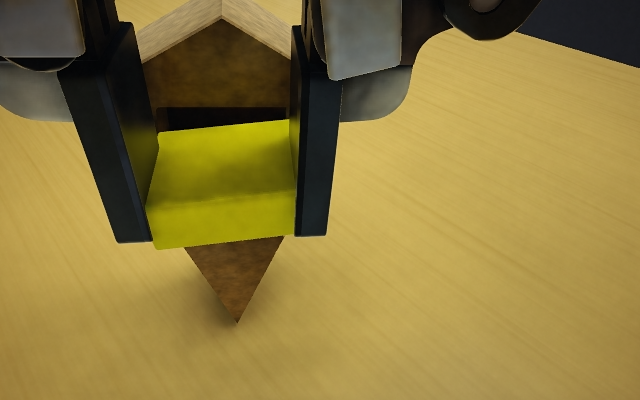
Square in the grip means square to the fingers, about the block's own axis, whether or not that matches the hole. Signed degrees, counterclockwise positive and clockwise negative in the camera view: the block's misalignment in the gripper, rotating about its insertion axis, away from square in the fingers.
6°
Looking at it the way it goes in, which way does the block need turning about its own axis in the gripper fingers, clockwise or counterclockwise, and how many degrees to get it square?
6° clockwise
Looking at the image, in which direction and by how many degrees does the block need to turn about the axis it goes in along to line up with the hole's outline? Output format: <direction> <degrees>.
clockwise 7
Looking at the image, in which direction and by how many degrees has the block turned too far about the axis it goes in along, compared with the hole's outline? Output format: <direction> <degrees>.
counterclockwise 7
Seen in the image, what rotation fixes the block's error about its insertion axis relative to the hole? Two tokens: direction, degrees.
clockwise 7
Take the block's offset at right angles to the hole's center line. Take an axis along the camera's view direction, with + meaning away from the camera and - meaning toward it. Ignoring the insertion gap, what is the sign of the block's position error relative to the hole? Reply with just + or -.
+
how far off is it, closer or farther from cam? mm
farther, 1 mm
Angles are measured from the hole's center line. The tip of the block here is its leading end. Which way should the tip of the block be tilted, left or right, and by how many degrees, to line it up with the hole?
Left, 2 degrees
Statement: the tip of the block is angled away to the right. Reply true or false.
true
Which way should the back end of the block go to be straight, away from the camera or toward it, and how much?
Toward the camera, 4 degrees.
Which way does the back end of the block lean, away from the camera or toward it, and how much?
Away from the camera, 4 degrees.
